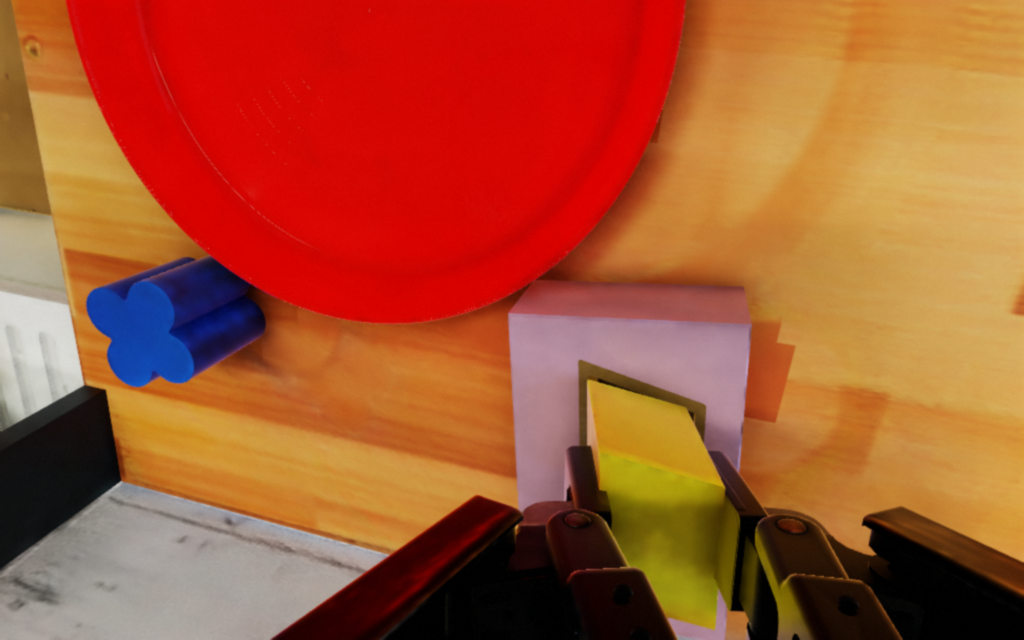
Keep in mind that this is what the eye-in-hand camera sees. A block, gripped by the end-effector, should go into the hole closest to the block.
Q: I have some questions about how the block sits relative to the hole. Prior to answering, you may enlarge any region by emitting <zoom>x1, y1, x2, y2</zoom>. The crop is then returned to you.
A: <zoom>510, 240, 880, 610</zoom>
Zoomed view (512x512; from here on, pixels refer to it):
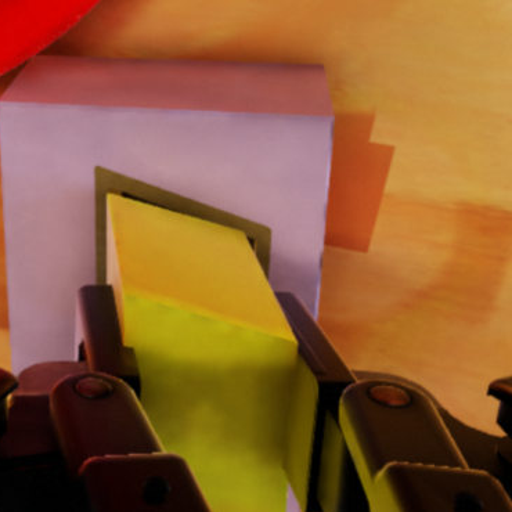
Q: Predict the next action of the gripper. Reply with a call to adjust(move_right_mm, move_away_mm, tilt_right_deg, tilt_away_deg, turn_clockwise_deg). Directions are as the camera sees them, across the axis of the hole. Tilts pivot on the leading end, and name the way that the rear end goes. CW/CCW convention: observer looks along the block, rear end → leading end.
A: adjust(1.2, 2.8, -12, 4, 0)
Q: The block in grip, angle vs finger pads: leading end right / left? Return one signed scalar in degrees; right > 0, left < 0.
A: 0
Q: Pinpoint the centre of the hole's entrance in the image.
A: (179, 300)
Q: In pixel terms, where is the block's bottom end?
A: (173, 298)
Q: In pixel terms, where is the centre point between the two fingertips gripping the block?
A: (182, 334)
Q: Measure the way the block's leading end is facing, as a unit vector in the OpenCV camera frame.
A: [0.04, -0.31, 0.95]
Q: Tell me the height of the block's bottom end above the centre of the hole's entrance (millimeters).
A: 4.0 mm
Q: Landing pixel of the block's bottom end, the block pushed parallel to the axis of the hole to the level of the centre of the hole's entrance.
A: (175, 287)
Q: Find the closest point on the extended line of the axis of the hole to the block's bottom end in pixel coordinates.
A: (177, 310)
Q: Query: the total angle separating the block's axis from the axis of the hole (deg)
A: 13°
